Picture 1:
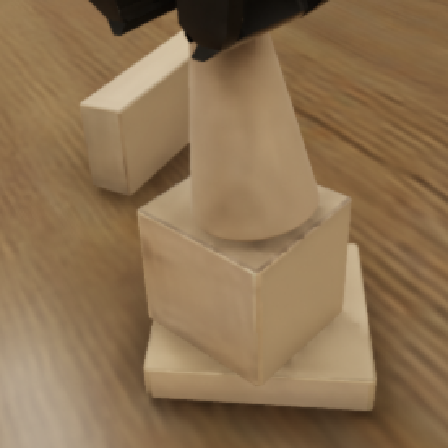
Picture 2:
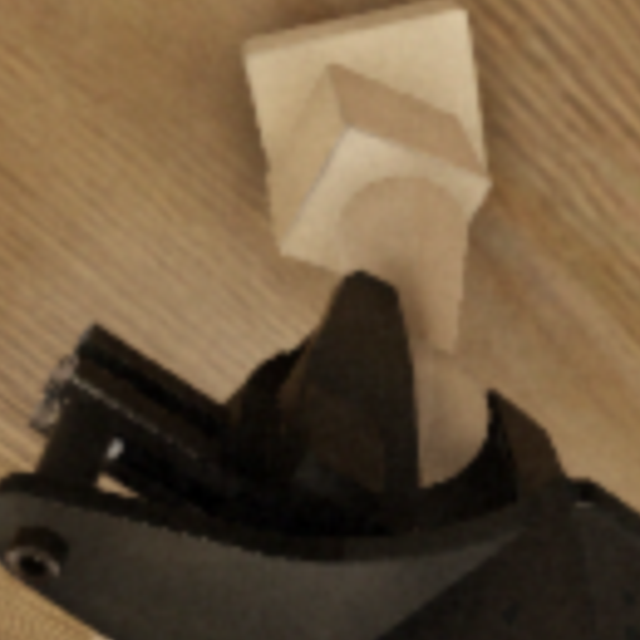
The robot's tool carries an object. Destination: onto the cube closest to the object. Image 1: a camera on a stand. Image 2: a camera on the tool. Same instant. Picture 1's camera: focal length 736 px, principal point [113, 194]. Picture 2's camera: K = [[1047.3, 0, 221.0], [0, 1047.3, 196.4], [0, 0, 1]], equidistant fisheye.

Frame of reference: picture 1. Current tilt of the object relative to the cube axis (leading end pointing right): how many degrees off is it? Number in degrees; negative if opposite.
6
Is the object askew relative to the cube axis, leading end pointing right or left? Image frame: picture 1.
Right
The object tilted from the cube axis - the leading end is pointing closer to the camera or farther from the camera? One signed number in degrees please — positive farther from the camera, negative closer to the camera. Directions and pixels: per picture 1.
-1
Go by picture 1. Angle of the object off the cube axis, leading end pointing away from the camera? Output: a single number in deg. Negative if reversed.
-1
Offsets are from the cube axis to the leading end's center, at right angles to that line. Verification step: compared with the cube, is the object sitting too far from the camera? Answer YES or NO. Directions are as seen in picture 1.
NO
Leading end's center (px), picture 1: [254, 203]
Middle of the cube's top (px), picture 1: [242, 203]
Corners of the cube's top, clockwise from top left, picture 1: [134, 209], [229, 148], [354, 197], [257, 274]
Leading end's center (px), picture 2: [401, 232]
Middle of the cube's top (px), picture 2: [385, 219]
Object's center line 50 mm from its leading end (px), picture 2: [417, 414]
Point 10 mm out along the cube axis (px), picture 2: [393, 247]
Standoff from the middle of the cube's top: 2 mm
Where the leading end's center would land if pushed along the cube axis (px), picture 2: [399, 227]
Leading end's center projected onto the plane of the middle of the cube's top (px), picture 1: [254, 211]
